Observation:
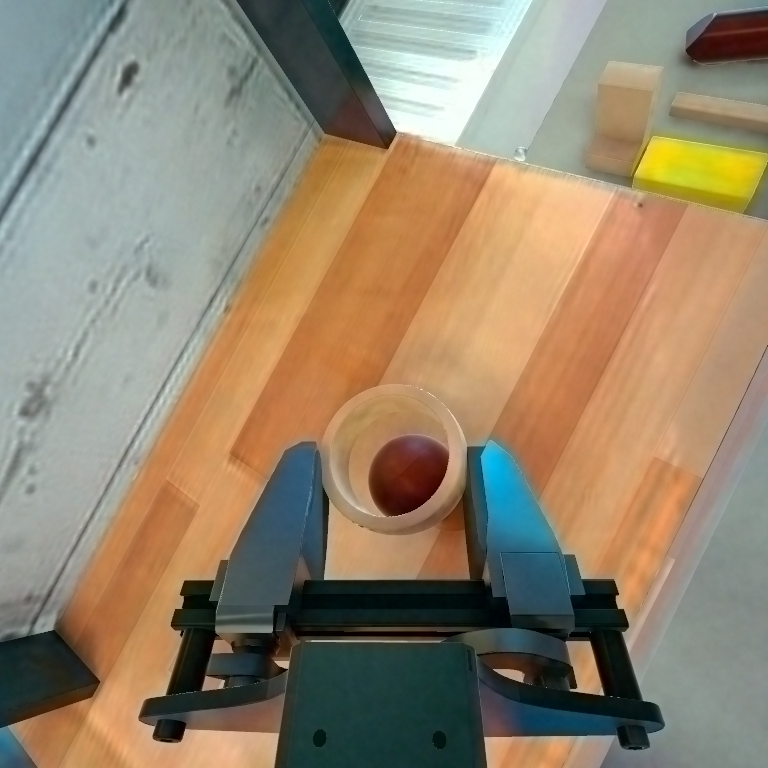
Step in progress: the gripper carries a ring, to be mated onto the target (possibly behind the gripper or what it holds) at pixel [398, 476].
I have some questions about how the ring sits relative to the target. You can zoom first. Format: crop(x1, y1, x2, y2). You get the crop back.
crop(330, 330, 560, 560)
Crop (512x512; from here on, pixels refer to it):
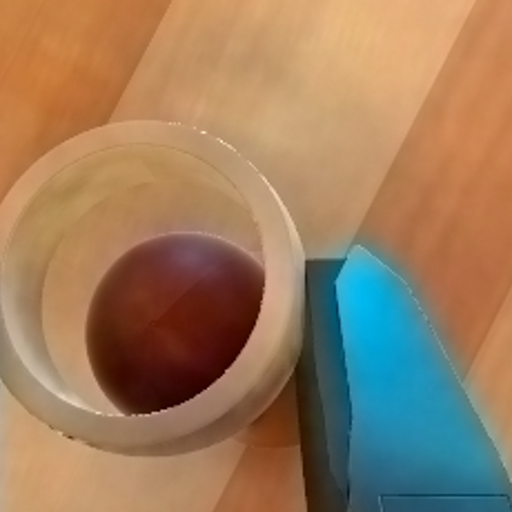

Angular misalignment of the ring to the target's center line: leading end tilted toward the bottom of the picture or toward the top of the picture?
down

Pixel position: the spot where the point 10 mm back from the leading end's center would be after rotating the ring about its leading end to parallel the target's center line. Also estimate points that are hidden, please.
(134, 293)

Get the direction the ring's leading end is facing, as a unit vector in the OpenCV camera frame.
[0.28, 0.35, 0.90]

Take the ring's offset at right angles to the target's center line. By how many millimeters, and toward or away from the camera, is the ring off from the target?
1.4 mm toward the camera.

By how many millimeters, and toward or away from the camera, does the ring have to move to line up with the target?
1.4 mm away from the camera.

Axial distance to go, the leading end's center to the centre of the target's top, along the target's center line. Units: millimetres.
3.8 mm

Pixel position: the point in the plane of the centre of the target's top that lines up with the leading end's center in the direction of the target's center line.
(167, 301)

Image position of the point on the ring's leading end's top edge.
(193, 158)

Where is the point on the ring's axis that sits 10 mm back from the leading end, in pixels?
(139, 283)

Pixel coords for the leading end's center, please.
(158, 299)

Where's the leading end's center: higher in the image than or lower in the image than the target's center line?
higher
